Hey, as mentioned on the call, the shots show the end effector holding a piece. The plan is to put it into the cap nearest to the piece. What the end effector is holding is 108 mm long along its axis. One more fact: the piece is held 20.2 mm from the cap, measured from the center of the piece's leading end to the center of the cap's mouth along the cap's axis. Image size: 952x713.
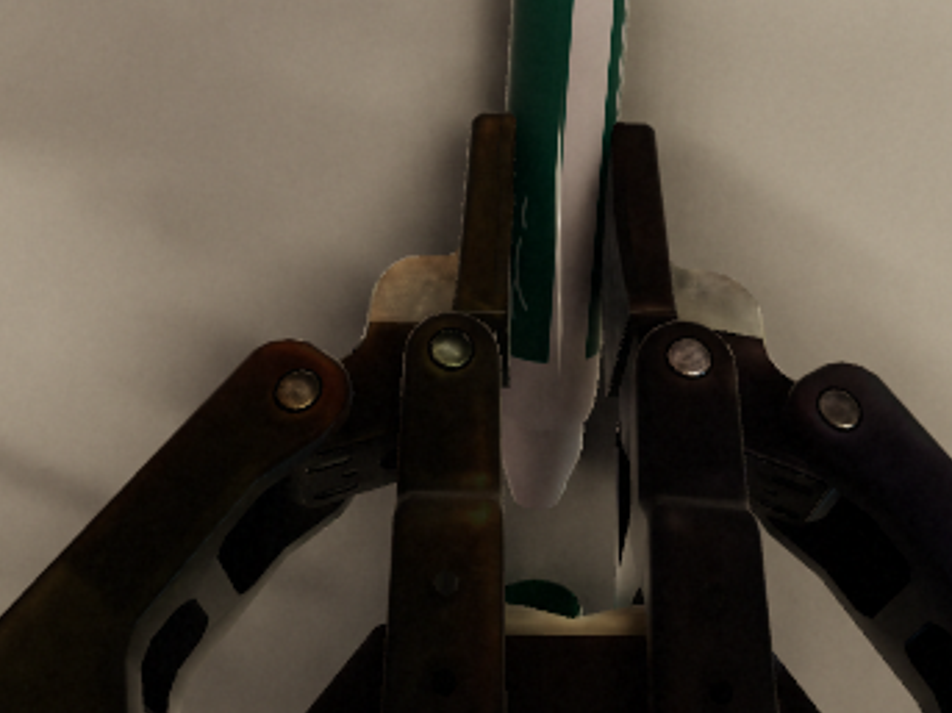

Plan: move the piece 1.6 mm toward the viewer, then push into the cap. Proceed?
No. Tilt the piece's rear end 3.3 degrees to the left, pivoting on its leading end. Then make that move, and push it straight in.

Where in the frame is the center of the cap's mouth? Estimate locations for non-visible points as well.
[535, 606]

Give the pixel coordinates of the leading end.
[535, 496]

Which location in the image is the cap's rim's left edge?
[492, 606]

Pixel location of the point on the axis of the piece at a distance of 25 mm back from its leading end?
[545, 361]

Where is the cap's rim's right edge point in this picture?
[577, 606]

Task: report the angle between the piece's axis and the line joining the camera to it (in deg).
59.4

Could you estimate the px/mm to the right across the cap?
5.7

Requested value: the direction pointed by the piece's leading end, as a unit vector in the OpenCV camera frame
[-0.06, 0.97, 0.24]

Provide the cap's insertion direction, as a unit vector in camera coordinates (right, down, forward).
[0.00, 0.97, 0.22]

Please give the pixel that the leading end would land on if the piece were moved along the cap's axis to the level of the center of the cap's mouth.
[535, 600]
